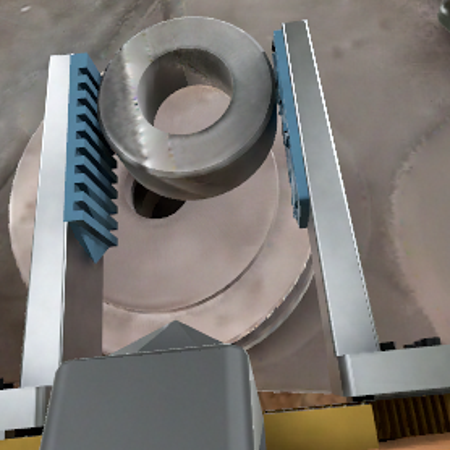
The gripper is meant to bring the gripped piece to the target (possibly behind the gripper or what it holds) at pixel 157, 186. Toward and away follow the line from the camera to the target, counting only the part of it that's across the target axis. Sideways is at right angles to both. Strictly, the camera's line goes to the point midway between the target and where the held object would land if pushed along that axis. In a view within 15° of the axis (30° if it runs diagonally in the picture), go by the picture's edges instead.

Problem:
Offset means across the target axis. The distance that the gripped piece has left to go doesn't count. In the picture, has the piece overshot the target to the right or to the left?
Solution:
It has overshot to the right.

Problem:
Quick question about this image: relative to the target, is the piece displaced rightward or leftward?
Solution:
It's displaced rightward.
